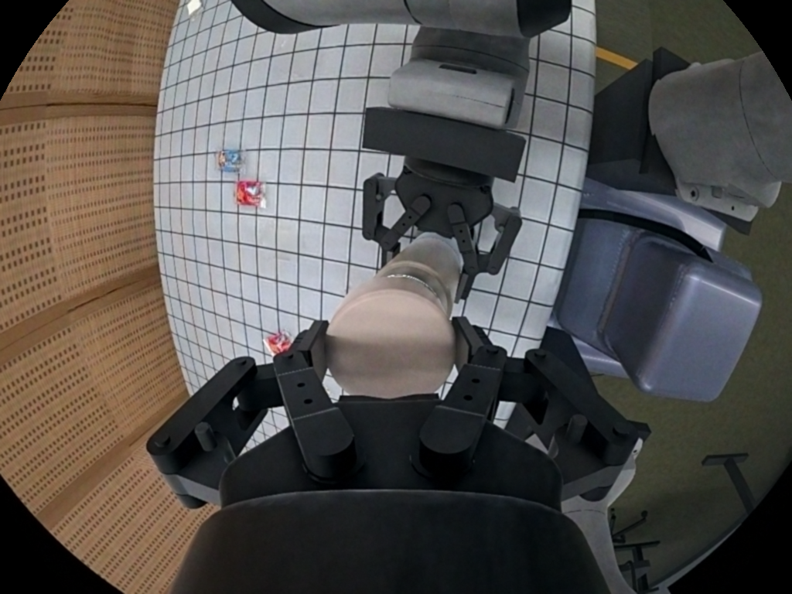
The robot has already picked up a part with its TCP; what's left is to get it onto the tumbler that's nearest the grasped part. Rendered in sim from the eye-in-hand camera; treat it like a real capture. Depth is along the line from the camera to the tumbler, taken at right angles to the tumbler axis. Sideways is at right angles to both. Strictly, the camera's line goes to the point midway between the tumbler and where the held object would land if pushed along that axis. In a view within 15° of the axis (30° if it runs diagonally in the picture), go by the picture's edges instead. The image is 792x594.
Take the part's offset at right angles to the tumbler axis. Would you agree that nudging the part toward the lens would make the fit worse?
Yes
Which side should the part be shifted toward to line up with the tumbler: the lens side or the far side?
the far side
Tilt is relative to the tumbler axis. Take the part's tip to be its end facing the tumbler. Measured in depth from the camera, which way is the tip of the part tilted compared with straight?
Away from the camera
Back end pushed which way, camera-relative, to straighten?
Away from the camera.
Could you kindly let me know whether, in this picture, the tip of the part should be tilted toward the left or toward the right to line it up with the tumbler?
The tip should be tilted toward the right.
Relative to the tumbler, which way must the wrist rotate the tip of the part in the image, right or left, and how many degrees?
Right, 12 degrees
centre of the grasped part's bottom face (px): (390, 333)
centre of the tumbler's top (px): (401, 315)
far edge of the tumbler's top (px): (383, 345)
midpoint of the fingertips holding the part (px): (390, 336)
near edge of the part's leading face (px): (417, 282)
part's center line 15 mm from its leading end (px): (390, 345)
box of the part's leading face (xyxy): [332, 276, 448, 382]
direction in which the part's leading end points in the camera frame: [-0.02, -0.30, 0.95]
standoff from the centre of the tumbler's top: 38.4 mm
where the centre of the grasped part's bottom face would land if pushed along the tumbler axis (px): (406, 306)
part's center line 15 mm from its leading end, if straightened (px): (382, 347)
